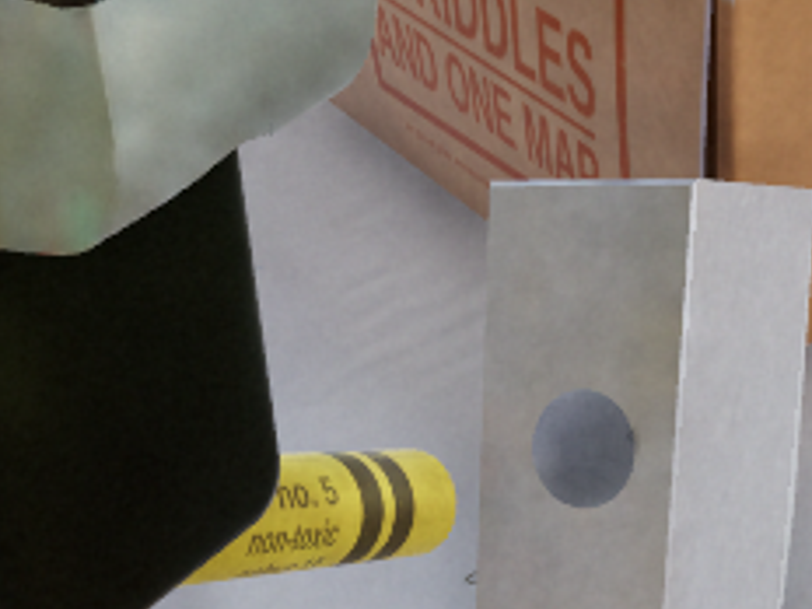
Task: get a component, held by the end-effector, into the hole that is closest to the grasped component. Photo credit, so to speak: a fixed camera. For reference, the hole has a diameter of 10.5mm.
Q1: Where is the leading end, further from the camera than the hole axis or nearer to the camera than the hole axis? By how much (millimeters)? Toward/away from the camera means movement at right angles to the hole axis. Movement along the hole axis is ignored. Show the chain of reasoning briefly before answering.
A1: Leading end at (414, 502), hole at (582, 449)
Gap along the axis ≈ 24.9 mm
Pushed straight in, it lands at (574, 470)
Its miss has a component of 11.2 px further from the camera
Scale that way ≈ 9.76 px/mm
Offset = 11.2 / 9.76 = 1.1 mm
So: 1.1 mm further
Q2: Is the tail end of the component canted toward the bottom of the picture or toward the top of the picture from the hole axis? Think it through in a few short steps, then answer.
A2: Leading end at (414, 502)
10 mm back along its center line: (339, 508)
If it were straight, that would be at (336, 518)
The difference has a component of 8.8 px toward the top of the picture
At about 13.85 px/mm, that's 8.8 / 13.85 = 0.6 mm
Its tail end leans asin(0.6 / 10) = 3° that way, so its leading end points toward the bottom of the picture
So: up
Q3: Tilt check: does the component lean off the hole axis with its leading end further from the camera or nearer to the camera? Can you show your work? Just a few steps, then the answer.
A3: Leading end at (414, 502)
10 mm back along its center line: (339, 508)
If it were straight, that would be at (336, 518)
The difference has a component of 4.5 px nearer to the camera
At about 10.67 px/mm, that's 4.5 / 10.67 = 0.4 mm
Its tail end leans asin(0.4 / 10) = 2° that way, so its leading end points further from the camera
So: further
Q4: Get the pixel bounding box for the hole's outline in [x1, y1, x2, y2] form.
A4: [532, 389, 635, 508]
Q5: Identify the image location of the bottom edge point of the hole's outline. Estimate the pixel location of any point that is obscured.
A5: (592, 508)
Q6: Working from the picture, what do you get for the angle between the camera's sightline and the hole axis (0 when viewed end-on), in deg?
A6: 30
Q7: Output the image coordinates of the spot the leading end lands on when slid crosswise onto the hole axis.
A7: (422, 478)
